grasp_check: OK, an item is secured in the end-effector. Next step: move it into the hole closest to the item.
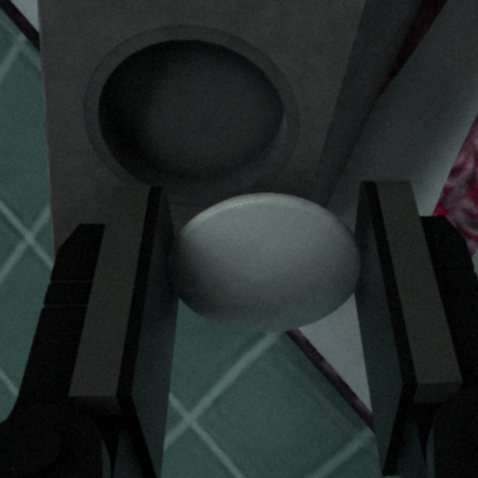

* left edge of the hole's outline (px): [98, 122]
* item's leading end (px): [265, 237]
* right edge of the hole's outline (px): [285, 130]
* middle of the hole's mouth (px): [193, 126]
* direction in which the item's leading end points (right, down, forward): [-0.06, -0.75, 0.66]
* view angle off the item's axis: 44 deg
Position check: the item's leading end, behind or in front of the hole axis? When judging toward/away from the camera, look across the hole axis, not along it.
behind
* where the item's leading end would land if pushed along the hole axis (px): [262, 170]
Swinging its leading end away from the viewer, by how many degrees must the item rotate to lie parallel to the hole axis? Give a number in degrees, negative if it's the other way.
1
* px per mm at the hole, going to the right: 6.2
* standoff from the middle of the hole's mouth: 17 mm
